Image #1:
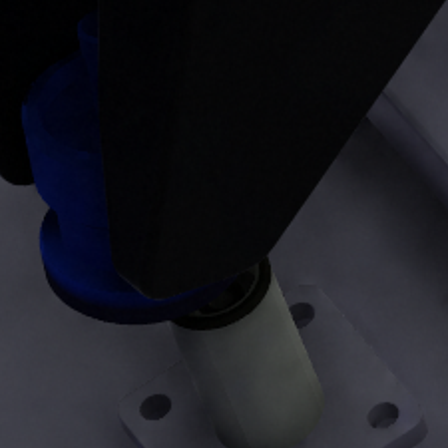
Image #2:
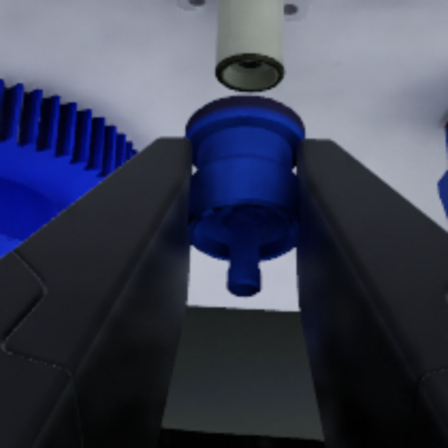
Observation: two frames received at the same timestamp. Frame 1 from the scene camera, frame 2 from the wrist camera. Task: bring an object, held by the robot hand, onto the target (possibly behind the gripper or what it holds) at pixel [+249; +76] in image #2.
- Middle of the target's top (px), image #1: (212, 278)
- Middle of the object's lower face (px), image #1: (147, 259)
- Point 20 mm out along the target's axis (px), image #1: (135, 96)
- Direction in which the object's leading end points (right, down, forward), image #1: [0.09, 0.76, 0.65]
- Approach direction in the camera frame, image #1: [0.22, 0.66, 0.72]
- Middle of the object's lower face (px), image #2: (245, 129)
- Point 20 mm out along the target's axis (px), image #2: (249, 228)
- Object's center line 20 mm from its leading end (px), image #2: (243, 272)
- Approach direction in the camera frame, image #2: [0.01, -0.89, 0.46]
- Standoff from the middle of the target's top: 5.4 mm
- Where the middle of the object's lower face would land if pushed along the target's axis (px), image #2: (245, 92)
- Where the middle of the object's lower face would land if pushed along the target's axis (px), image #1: (167, 307)
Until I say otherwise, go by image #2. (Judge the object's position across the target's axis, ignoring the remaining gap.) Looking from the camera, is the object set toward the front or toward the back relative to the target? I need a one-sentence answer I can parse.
It is set toward the back.
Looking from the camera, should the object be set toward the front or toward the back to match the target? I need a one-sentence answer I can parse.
It should be set toward the front.
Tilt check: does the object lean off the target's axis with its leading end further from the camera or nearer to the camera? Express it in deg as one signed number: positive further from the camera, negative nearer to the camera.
10
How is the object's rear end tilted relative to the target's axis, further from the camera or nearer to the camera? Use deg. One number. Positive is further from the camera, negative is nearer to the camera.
-10
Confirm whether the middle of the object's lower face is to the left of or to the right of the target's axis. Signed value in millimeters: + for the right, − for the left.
-0.6
